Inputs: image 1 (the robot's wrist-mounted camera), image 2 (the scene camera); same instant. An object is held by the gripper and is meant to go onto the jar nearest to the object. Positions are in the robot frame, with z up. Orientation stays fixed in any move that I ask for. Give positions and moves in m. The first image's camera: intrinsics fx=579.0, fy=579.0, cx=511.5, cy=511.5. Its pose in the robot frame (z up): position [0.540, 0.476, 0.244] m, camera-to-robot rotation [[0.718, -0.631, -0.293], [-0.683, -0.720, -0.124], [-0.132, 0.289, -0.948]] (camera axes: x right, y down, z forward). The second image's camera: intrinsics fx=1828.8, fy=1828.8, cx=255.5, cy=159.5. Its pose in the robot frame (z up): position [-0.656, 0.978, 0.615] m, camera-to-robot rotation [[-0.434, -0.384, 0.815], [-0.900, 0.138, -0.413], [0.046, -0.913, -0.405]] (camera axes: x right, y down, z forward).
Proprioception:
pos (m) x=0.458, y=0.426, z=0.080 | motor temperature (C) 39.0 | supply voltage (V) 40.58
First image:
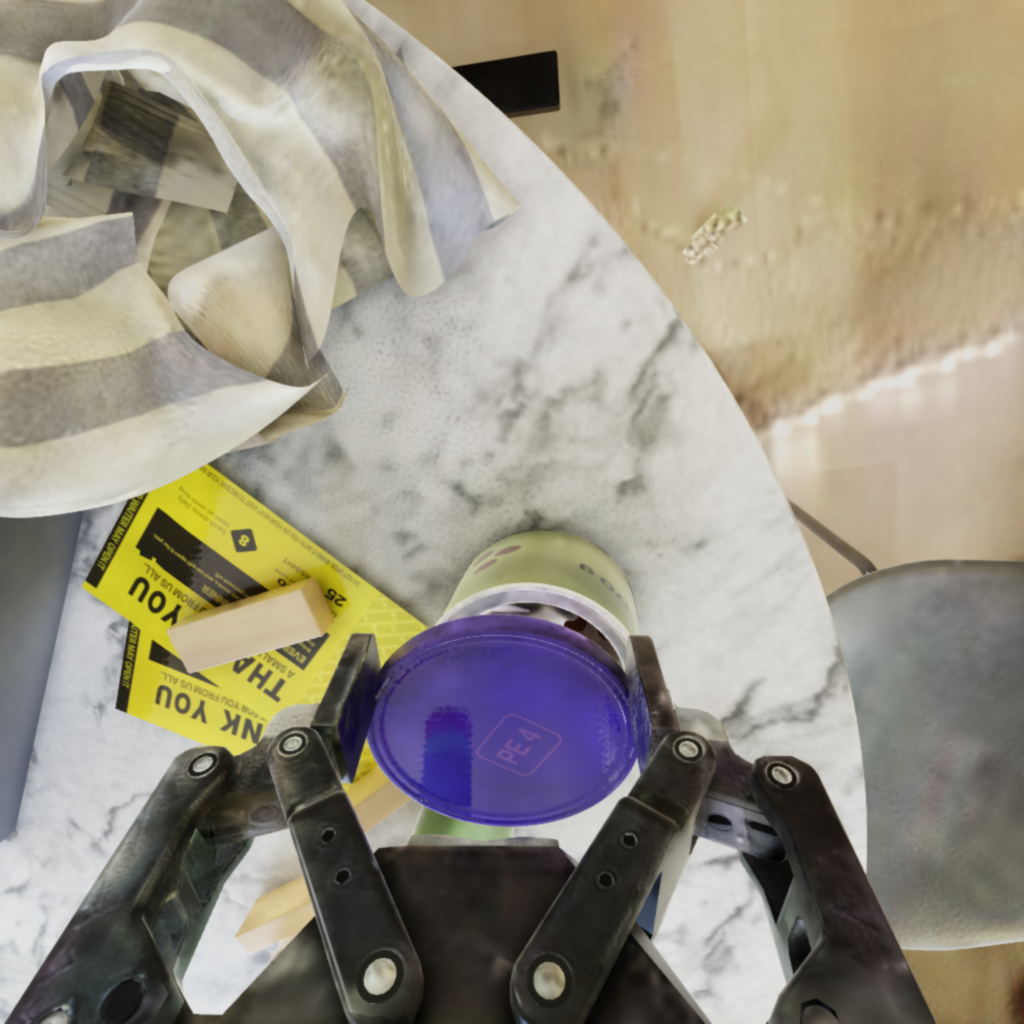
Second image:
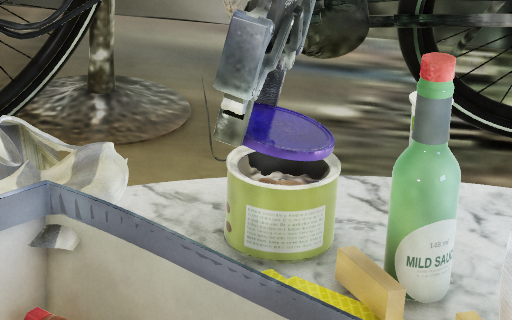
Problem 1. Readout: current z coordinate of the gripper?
0.080 m

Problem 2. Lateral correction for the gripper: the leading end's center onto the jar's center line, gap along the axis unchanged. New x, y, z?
x=0.459, y=0.418, z=0.080
